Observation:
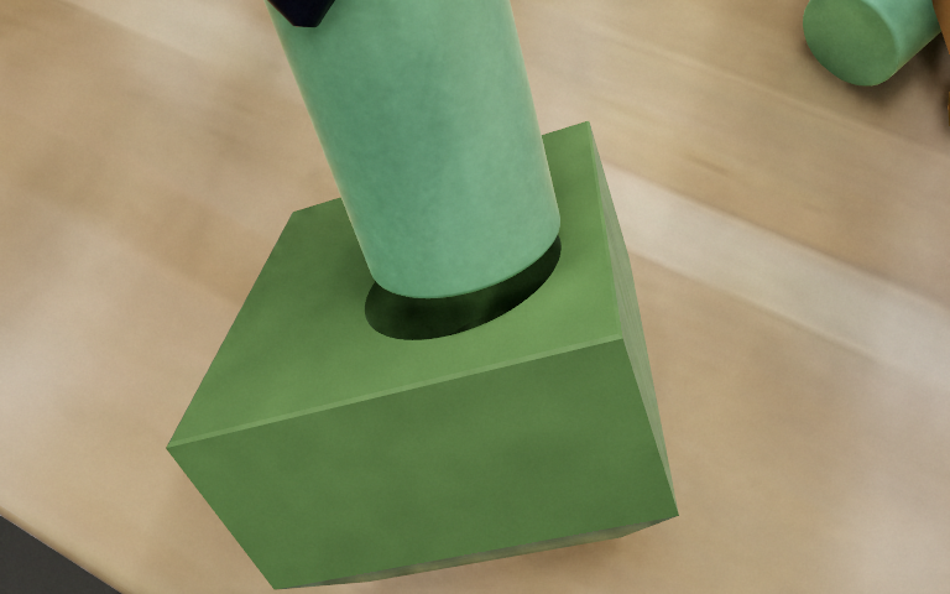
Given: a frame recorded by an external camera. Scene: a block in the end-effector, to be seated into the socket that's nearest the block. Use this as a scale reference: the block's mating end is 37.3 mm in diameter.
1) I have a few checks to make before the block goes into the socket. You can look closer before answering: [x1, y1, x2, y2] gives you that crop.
[210, 0, 720, 510]
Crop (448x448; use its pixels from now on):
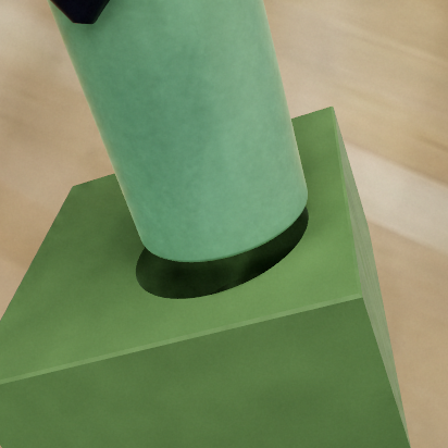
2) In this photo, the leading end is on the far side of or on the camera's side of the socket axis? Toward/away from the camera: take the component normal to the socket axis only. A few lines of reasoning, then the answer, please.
Leading end at [223, 214], socket at [220, 240]
Gap along the axis ≈ 5.0 mm
Pushed straight in, it lands at [231, 233]
Its miss has a component of 1.7 px away from the camera
Scale that way ≈ 2.17 px/mm
Offset = 1.7 / 2.17 = 0.8 mm
=> far side
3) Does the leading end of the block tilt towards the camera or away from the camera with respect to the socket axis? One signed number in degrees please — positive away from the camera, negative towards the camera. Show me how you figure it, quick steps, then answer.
Leading end at [223, 214]
30 mm back along its center line: [182, 83]
If it were straight, that would be at [170, 86]
The difference has a component of 1.5 px towards the camera
At about 1.45 px/mm, that's 1.5 / 1.45 = 1.0 mm
Its back end leans asin(1.0 / 30) = 2° that way, so its leading end points away from the camera
=> +2
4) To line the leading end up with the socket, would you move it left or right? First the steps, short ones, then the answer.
Leading end at [223, 214], socket at [220, 240]
Gap along the axis ≈ 5.0 mm
Pushed straight in, it lands at [231, 233]
Its miss has a component of 13.5 px right
Scale that way ≈ 4.56 px/mm
Offset = 13.5 / 4.56 = 3.0 mm
=> left
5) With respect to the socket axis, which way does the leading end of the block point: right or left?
left
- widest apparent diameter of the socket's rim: 184 px
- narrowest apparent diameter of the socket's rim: 88 px
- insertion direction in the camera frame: [0.34, 0.79, 0.51]
